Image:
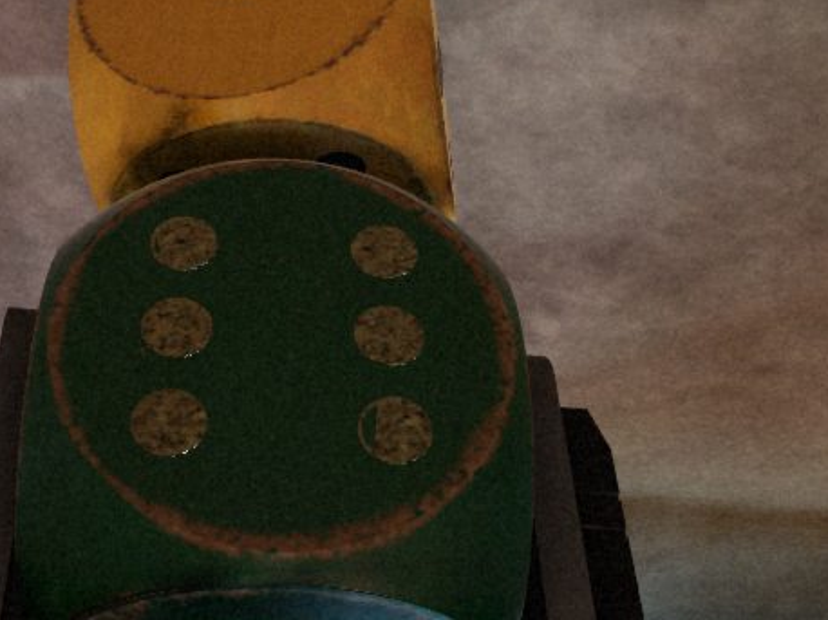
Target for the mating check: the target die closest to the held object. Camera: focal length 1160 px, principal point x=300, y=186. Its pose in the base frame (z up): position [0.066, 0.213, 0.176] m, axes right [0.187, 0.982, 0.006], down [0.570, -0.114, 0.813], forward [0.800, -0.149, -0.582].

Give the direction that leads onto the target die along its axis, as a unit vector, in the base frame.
[0.00, 0.00, -1.00]
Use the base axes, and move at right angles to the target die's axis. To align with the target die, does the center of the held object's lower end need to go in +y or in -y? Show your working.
Move right ≈ 0.2 mm, along [0.21, 0.98, 0.00]
Move away from the camera ≈ 5.7 mm, along [0.98, -0.21, 0.00]
y: 0.2 × 0.98 + 5.7 × -0.21 = -1.0 mm
Answer: -y
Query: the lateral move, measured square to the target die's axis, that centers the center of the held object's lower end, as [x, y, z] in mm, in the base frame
[5.6, -1.0, 0.0]
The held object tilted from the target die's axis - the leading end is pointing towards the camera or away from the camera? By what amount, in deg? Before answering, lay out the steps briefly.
If it were straight, the held object would be seen about 59° from end-on
It's seen about 54° from end-on
Its tail end leans 59 - 54 = 5° towards the camera, so its leading end points away from the camera
Answer: 5 degrees away
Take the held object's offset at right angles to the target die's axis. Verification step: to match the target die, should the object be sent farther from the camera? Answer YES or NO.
YES
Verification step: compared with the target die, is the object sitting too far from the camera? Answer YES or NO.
NO
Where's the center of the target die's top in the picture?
x=275, y=221
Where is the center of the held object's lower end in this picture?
x=274, y=277
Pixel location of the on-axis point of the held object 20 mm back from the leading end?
x=271, y=415
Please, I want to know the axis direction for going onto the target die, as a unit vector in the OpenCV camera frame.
[-0.01, -0.81, 0.58]
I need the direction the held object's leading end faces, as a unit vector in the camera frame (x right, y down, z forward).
[0.00, -0.75, 0.66]
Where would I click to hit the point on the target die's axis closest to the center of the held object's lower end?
x=275, y=299
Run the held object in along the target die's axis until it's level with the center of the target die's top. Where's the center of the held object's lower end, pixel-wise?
x=274, y=198
